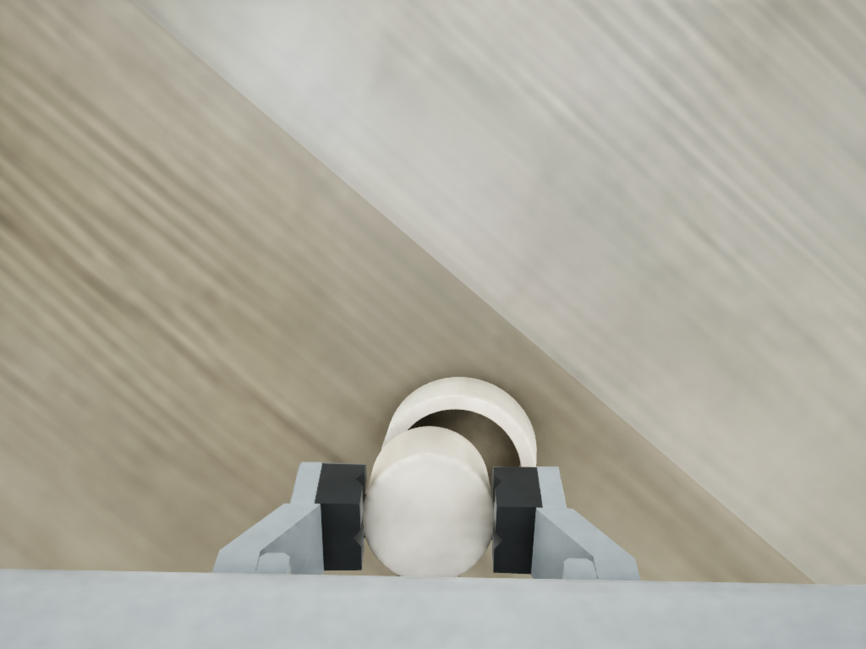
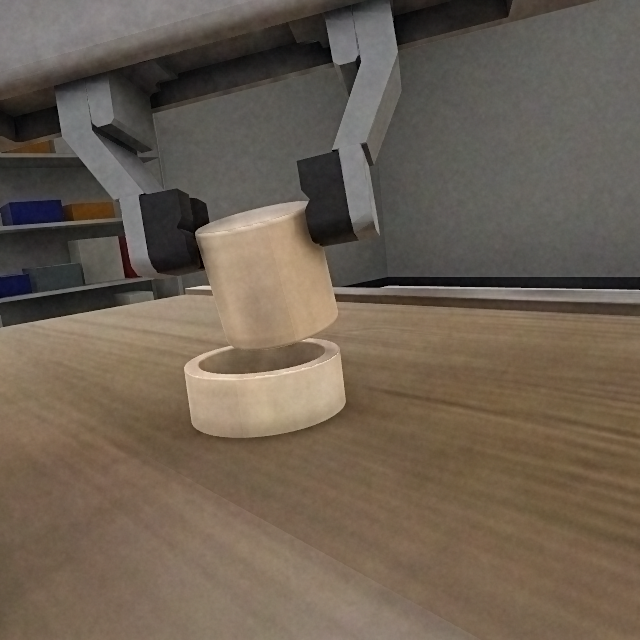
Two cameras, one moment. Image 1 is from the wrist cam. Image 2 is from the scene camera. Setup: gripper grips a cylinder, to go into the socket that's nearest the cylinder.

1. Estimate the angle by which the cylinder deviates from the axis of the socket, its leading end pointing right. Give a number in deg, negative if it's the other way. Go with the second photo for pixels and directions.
8
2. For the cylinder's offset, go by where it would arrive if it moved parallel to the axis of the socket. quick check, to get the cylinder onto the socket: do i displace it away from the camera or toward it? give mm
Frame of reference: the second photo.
away from the camera, 1 mm
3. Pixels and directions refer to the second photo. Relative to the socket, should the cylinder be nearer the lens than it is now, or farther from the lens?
Farther
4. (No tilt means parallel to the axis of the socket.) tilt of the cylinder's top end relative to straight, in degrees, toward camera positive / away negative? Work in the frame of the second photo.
+9°
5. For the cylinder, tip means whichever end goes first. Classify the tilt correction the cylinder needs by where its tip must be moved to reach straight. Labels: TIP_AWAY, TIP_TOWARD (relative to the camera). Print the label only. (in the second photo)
TIP_TOWARD
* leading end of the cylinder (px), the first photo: (429, 483)
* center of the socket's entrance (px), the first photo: (456, 470)
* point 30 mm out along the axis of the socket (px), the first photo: (446, 527)
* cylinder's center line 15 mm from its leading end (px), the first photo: (429, 500)
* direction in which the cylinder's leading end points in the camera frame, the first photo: [0.00, -0.11, 0.99]
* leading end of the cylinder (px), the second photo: (283, 326)
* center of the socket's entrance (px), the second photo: (262, 356)
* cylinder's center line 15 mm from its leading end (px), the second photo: (268, 271)
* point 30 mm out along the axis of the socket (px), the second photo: (248, 240)
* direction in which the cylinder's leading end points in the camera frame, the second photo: [0.22, 0.92, 0.32]
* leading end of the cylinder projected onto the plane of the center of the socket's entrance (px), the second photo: (286, 354)
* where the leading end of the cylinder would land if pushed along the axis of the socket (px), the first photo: (432, 470)
